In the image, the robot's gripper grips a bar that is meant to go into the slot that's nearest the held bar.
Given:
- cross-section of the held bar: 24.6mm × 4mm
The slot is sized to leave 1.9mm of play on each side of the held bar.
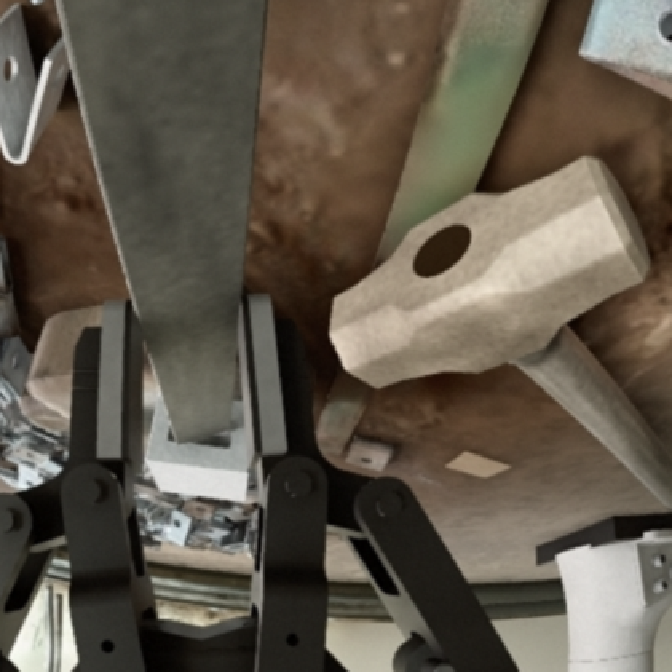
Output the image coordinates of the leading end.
(202,434)
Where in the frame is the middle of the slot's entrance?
(199,436)
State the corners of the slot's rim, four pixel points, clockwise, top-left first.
(169,424), (232,432), (230,448), (166,440)
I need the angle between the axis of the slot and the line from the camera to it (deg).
20.7
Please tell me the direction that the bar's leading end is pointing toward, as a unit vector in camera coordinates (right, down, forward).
[-0.03, 0.43, 0.90]
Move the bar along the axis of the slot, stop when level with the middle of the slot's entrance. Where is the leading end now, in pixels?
(202,434)
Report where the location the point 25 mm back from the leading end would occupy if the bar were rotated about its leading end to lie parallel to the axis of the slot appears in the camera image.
(199,411)
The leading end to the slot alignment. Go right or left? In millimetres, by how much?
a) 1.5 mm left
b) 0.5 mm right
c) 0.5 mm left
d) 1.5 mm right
a
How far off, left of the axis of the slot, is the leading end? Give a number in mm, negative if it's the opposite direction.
-1.5
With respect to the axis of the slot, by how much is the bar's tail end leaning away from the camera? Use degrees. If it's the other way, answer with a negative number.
-6.8
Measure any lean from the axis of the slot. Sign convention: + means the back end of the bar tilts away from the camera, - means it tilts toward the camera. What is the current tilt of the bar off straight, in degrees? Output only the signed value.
-6.8
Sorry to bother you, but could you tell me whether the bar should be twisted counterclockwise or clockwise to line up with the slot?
Clockwise
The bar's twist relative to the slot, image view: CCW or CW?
CCW
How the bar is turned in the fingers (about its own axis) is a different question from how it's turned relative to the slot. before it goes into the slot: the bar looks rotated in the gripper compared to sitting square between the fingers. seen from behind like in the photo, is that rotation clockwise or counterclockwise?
counterclockwise
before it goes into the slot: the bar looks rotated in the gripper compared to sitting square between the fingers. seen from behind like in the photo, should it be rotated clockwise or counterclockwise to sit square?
clockwise
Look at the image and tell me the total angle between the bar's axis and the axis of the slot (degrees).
6.8
